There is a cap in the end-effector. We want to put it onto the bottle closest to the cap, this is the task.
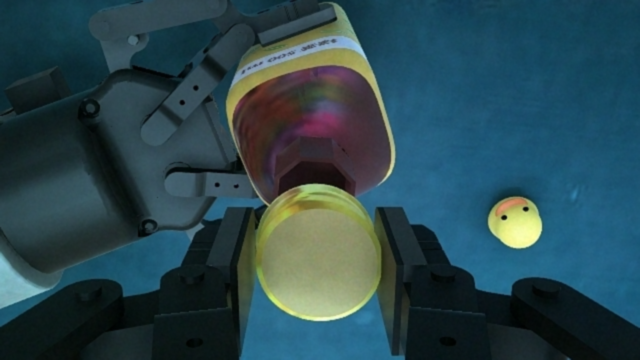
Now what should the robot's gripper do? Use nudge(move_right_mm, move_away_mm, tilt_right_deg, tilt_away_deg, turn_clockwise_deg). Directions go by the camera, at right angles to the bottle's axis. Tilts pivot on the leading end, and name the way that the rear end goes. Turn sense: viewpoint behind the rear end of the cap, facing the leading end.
nudge(0.0, -2.4, 0, 15, 0)
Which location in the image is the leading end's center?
(315, 240)
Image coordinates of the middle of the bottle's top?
(313, 195)
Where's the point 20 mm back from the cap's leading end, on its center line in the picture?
(317, 260)
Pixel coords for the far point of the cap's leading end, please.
(318, 297)
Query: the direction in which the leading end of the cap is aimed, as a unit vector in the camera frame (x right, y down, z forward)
[-0.03, -0.15, 0.99]
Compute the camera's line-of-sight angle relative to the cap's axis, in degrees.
14 degrees
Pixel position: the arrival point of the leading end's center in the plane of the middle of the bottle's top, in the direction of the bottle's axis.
(314, 202)
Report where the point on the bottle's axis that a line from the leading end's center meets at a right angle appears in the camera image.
(315, 233)
